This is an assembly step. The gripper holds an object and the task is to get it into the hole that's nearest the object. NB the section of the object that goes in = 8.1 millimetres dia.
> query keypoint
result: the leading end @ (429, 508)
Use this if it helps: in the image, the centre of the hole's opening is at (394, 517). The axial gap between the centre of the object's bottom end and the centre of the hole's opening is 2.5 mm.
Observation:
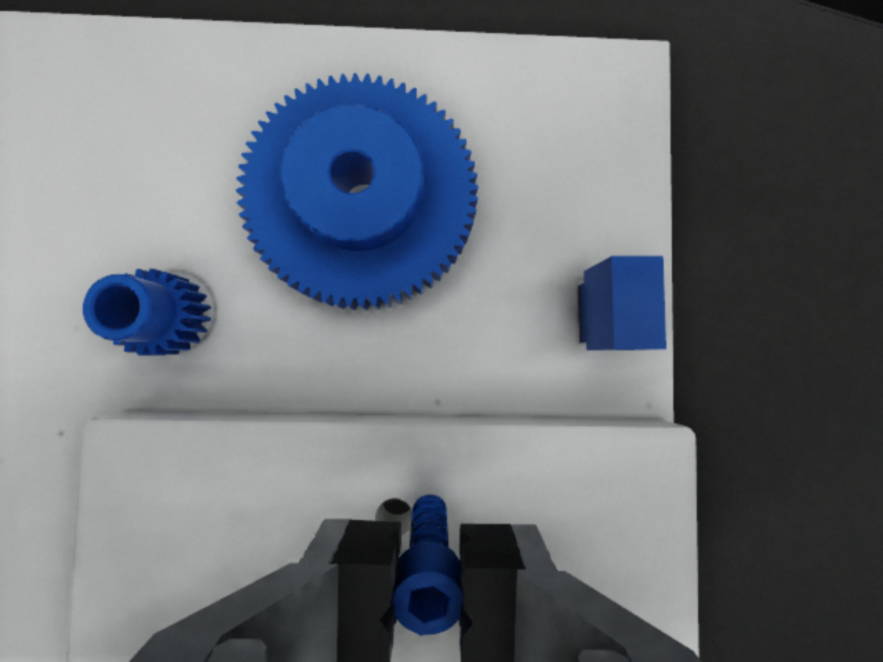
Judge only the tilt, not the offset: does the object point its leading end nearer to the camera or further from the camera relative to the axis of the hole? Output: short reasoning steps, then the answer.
If it were straight, the object would be seen about 20° from end-on
It's seen about 32° from end-on
Its tail end leans 32 - 20 = 12° further from the camera, so its leading end points nearer to the camera
Answer: Nearer
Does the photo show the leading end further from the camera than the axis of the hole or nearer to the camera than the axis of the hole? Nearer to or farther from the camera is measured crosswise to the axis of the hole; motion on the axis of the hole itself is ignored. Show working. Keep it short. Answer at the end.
Leading end at (429, 508), hole at (394, 517)
Gap along the axis ≈ 2.5 mm
Pushed straight in, it lands at (429, 505)
Its miss has a component of 15.7 px nearer to the camera
Scale that way ≈ 4.21 px/mm
Offset = 15.7 / 4.21 = 3.7 mm
Answer: Nearer
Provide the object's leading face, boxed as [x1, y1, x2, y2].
[412, 493, 446, 524]
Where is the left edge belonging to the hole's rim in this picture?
(375, 516)
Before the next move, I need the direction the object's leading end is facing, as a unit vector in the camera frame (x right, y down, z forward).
[-0.02, -0.17, 0.99]
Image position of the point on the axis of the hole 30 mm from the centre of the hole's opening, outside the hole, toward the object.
(380, 585)
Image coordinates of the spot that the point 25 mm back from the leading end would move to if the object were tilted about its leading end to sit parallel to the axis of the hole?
(430, 559)
